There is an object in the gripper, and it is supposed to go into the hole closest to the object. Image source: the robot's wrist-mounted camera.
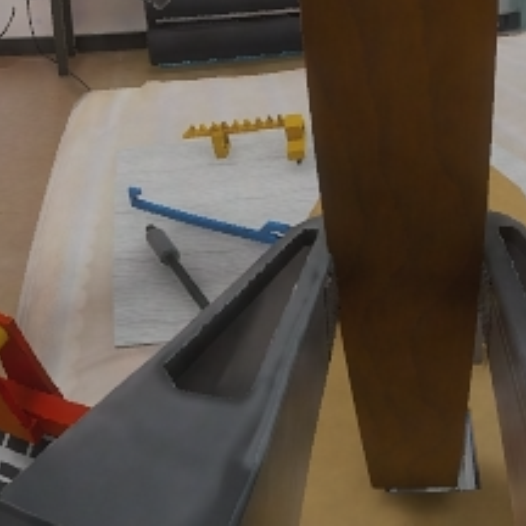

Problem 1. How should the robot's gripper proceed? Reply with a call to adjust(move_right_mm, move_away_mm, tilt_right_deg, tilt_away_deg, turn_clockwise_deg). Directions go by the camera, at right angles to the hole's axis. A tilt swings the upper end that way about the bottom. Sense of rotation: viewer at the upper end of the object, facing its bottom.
adjust(4.8, 5.1, -1, 10, 0)
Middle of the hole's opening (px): (431, 449)
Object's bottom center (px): (414, 457)
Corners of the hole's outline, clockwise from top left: (389, 411), (470, 408), (480, 488), (386, 491)
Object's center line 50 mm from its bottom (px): (411, 376)
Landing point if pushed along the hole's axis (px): (414, 463)
